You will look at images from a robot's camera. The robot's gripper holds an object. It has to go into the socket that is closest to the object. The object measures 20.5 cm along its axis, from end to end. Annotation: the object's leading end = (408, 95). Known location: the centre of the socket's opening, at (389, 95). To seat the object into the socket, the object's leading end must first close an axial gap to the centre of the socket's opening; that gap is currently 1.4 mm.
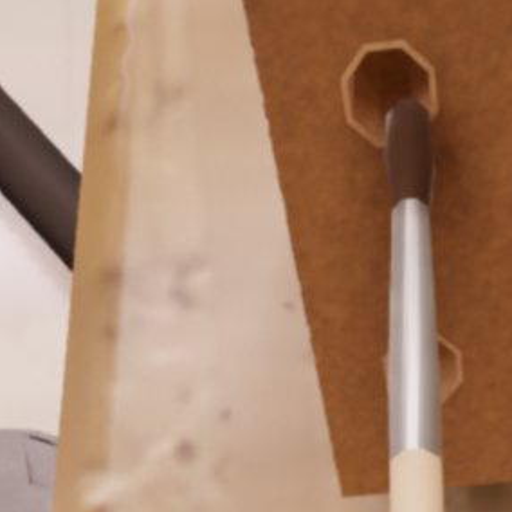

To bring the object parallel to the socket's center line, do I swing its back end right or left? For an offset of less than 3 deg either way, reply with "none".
none
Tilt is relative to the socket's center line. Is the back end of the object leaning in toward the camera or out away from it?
away
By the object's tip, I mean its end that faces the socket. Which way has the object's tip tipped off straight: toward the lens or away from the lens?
Toward the lens, by 18°.
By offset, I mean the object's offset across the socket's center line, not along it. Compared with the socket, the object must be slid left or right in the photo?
Left
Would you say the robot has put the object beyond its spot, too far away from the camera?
No
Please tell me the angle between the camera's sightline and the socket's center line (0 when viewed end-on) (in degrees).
23
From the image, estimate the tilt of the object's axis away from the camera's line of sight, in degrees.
40
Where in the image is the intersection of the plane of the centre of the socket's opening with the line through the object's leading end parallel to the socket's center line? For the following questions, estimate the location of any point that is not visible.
(408, 90)
